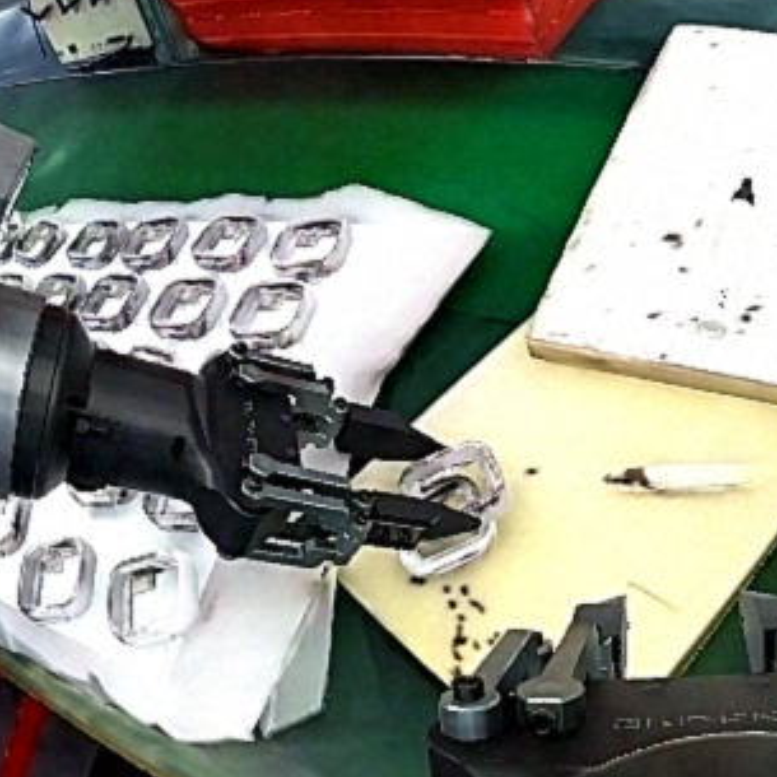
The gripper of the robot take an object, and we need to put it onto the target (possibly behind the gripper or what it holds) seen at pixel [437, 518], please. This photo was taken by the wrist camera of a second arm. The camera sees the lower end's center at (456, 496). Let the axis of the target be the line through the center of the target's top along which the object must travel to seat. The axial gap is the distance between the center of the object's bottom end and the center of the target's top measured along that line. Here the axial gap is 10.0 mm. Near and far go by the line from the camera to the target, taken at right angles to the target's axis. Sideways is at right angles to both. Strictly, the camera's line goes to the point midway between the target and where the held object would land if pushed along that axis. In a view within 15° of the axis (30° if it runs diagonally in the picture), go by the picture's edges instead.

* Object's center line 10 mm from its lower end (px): (450, 485)
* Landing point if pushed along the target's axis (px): (461, 506)
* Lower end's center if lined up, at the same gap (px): (432, 509)
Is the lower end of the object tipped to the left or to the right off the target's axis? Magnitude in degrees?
0°
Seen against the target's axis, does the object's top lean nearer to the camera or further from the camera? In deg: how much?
7° further
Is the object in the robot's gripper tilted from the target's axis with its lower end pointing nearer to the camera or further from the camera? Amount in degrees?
7° nearer
